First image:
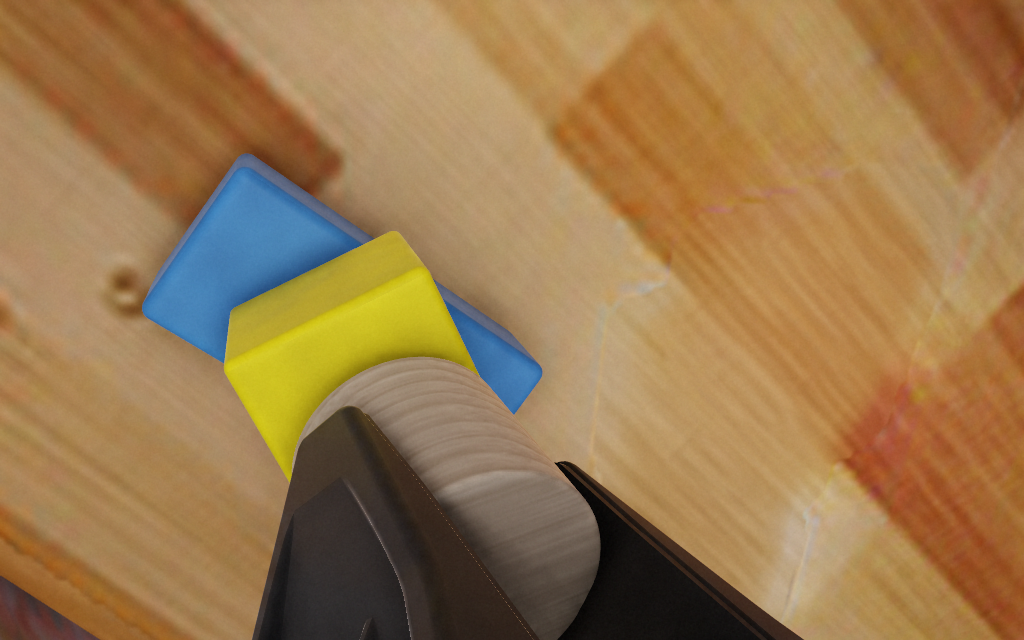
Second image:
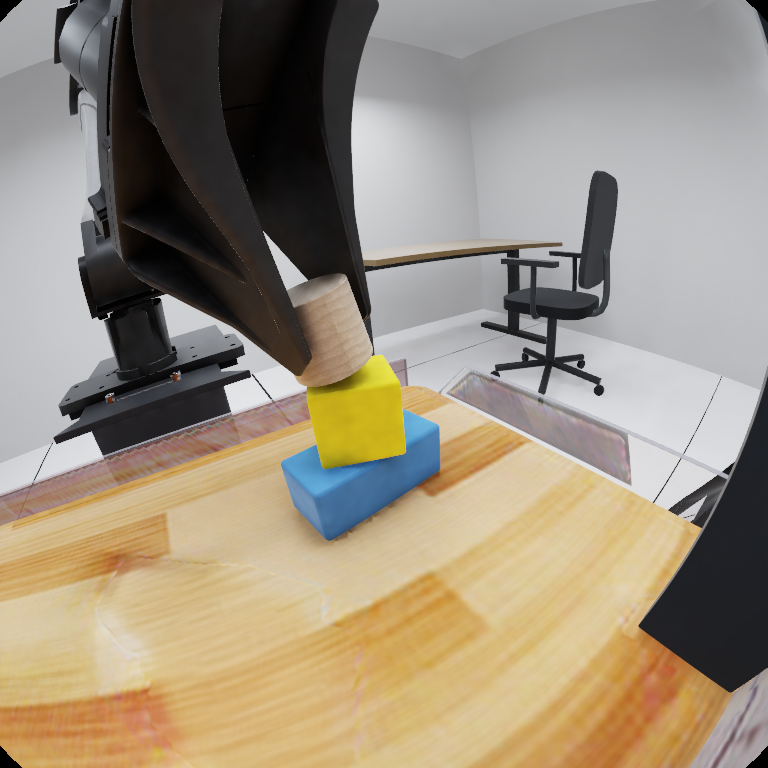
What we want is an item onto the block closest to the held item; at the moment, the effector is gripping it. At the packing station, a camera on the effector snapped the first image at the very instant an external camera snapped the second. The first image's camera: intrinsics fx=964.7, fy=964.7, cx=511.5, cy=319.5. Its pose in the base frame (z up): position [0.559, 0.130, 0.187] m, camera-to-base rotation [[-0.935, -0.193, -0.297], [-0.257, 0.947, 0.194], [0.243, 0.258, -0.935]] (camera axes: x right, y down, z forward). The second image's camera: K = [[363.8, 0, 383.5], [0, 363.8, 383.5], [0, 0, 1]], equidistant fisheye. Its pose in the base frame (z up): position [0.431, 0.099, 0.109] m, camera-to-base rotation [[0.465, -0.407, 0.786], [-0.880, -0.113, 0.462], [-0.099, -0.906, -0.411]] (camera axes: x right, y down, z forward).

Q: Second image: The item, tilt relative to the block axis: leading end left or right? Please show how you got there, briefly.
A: Leading end at x=333, y=362
20 mm back along its center line: x=313, y=314
If it were straight, that would be at x=325, y=309
The difference has a component of 12.6 px left
At about 2.86 px/mm, that's 12.6 / 2.86 = 4.4 mm
Its rear end leans asin(4.4 / 20) = 13° that way, so its leading end points right
Answer: Right
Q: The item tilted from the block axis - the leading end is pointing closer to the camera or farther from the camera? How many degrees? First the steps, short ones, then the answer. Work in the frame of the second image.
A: If it were straight, the item would be seen about 70° from end-on
It's seen about 65° from end-on
Its rear end leans 70 - 65 = 5° closer to the camera, so its leading end points farther from the camera
Answer: Farther, 5°
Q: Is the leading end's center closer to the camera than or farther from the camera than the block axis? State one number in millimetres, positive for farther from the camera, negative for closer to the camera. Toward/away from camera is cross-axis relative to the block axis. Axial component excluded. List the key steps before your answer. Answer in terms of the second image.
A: The second image: leading end at x=333, y=362, block at x=348, y=372
The first image: leading end at x=402, y=455, block at x=377, y=415
Let g be the gap along the axis, d the offset away from the second image's camera, and s the offset to the right in the second image
s ≈ -4.9 mm
In the second image it looks 4.6 mm out along the axis: 0.93 g + 0.37 d + 0.01 s = 4.6
In the first image it looks 1.5 mm across the axis (right is positive): -0.99 d - 0.13 s = 1.5
Solving: g = 5.3 mm, d = -0.9 mm
Answer: -0.9
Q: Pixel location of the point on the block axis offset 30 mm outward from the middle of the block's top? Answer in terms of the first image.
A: x=407, y=509
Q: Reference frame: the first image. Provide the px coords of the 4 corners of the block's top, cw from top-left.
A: x=218, y=367, x=426, y=264, x=520, y=458, x=331, y=557
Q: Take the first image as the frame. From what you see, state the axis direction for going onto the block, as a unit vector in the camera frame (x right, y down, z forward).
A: [-0.24, -0.26, 0.93]
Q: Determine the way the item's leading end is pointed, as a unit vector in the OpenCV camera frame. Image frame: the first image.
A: [-0.41, -0.40, 0.82]
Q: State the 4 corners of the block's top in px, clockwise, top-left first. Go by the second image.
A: x=305, y=366, x=383, y=353, x=401, y=381, x=305, y=397
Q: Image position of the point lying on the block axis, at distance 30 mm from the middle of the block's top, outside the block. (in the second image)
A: x=337, y=294
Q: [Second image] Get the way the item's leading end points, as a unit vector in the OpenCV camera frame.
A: [0.30, 0.80, 0.51]
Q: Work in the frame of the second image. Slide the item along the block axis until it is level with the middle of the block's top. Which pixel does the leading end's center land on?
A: x=336, y=375
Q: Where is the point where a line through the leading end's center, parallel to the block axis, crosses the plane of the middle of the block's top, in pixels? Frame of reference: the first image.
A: x=397, y=441
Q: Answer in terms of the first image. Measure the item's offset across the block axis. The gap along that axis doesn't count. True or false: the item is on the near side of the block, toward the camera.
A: False
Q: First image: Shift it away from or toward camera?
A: Toward
